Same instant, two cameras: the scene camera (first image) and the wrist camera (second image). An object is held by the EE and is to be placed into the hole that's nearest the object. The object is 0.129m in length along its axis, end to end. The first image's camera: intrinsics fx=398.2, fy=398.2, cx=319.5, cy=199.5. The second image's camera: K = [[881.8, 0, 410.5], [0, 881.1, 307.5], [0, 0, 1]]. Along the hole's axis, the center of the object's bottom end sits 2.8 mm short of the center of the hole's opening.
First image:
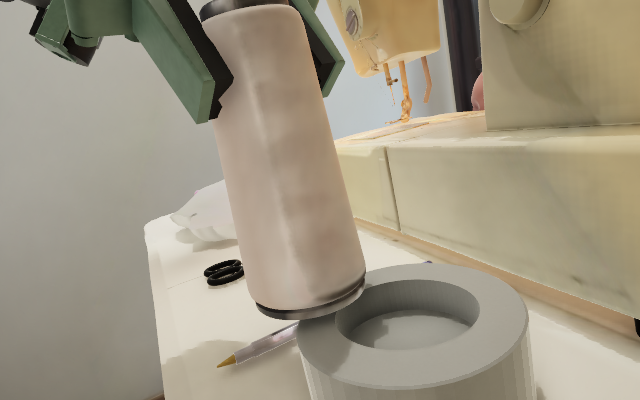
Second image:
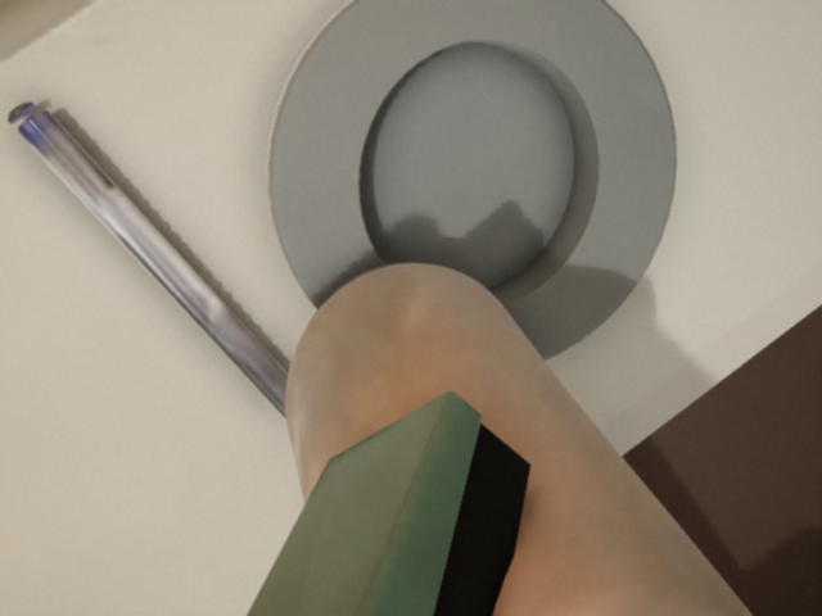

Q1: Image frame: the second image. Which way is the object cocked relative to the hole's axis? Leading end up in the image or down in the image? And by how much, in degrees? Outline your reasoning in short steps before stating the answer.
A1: Leading end at (401, 379)
50 mm back along its center line: (451, 479)
If it were straight, that would be at (452, 479)
The difference has a component of 0.2 px up in the image
At about 5.47 px/mm, that's 0.2 / 5.47 = 0.0 mm
Its tail end leans asin(0.0 / 50) = 0° that way
Final answer: 0°
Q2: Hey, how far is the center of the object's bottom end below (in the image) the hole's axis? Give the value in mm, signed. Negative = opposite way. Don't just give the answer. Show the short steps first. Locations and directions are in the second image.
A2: Leading end at (401, 379), hole at (481, 180)
Gap along the axis ≈ 2.8 mm
Pushed straight in, it lands at (399, 374)
Its miss has a component of 191.3 px down in the image
Scale that way ≈ 4.44 px/mm
Offset = 191.3 / 4.44 = 43.1 mm
Final answer: 43.1
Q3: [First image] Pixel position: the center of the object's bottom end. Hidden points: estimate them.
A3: (310, 292)
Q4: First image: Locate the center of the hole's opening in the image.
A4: (404, 309)
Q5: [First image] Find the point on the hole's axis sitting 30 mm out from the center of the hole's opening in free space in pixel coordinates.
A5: (391, 241)
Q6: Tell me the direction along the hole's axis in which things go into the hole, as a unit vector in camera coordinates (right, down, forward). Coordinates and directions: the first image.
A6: [0.21, 0.95, 0.22]
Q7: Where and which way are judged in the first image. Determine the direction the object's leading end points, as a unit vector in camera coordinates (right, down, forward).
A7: [0.20, 0.95, 0.22]
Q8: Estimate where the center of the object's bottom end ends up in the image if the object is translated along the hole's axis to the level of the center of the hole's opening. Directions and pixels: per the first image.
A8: (311, 297)
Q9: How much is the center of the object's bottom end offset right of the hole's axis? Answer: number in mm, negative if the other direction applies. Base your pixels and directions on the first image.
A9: -38.5
